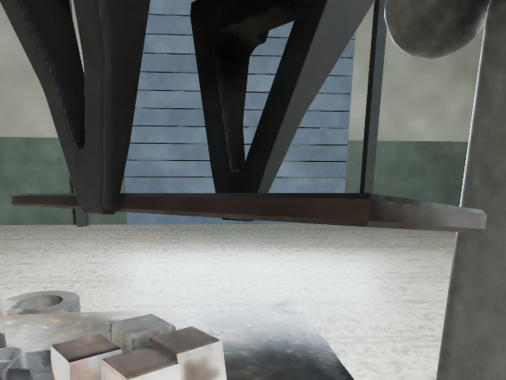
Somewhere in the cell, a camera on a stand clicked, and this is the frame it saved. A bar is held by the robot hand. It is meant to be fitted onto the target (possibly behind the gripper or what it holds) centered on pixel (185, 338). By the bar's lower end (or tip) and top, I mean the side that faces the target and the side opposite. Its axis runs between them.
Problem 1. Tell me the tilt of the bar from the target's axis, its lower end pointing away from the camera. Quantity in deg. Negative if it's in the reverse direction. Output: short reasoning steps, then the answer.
If it were straight, the bar would be seen about 83° from end-on
It's seen about 90° from end-on
Its top leans 90 - 83 = 7° away from the camera, so its lower end points towards the camera
Answer: -7
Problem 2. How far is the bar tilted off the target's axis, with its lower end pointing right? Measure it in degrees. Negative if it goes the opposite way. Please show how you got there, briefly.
Lower end at (173, 214)
10 mm back along its center line: (175, 178)
If it were straight, that would be at (172, 178)
The difference has a component of 2.4 px right
At about 3.64 px/mm, that's 2.4 / 3.64 = 0.7 mm
Its top leans asin(0.7 / 10) = 4° that way, so its lower end points left
Answer: -4
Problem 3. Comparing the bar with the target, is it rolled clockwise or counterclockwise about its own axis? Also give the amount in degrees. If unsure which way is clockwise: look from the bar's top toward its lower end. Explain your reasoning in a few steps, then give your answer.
Across its lower end, its midline runs from (101, 210) to (232, 218)
Matched to the target, that would run from (100, 210) to (232, 218)
So it's rolled about 1° counterclockwise
Answer: counterclockwise, 1°
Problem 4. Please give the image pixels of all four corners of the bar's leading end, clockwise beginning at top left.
(11, 204), (117, 211), (497, 234), (365, 226)
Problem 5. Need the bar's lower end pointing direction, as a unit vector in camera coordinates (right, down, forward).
[-0.06, 0.99, 0.15]
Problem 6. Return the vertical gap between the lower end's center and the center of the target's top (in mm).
37.8 mm
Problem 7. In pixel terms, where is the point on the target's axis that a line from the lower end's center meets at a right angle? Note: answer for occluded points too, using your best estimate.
(182, 214)
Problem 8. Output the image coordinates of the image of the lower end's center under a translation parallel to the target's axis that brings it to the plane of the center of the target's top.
(177, 339)
